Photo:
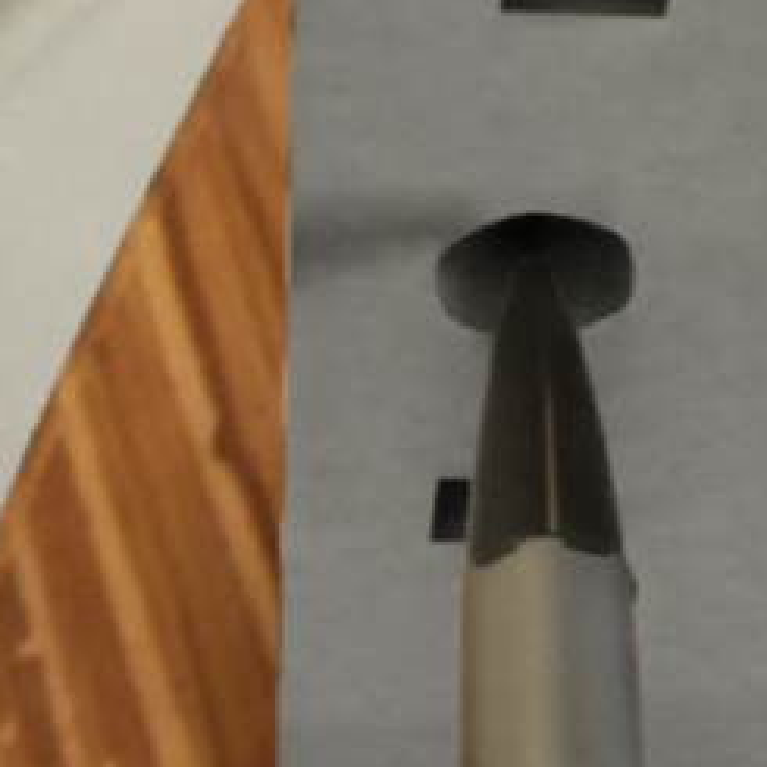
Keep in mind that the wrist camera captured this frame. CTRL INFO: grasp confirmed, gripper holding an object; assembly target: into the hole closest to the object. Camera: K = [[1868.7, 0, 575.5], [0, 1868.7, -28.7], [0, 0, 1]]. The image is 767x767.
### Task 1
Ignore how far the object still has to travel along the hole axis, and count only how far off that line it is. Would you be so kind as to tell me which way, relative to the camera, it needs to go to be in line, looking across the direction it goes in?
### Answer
Away from the camera

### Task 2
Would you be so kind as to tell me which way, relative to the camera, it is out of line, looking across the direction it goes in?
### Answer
Toward the camera

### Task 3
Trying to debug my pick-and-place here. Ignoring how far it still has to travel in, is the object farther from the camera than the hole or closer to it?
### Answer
Closer
